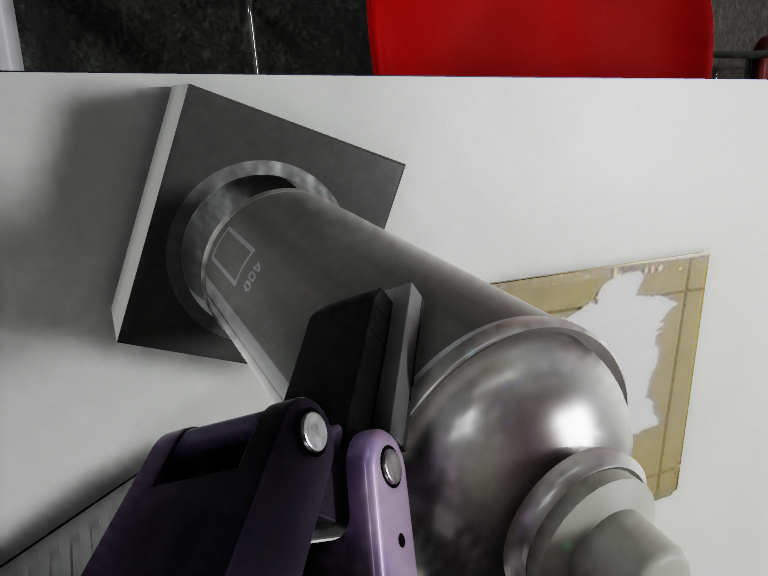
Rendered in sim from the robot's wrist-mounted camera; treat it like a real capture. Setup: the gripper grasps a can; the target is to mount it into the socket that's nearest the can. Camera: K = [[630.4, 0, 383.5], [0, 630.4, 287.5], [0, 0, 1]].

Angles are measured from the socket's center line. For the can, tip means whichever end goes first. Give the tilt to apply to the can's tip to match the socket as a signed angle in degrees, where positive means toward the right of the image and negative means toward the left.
+2°

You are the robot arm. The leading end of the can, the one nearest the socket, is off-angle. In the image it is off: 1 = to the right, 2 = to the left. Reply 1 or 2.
2

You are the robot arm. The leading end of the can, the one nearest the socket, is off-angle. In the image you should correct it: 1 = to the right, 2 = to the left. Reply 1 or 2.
1

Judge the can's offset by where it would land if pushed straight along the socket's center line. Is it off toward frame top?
Yes

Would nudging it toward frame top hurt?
Yes

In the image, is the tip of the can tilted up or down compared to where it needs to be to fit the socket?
up

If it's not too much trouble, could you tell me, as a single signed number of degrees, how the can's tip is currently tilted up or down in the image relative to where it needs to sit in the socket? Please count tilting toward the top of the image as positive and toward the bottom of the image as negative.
+4°
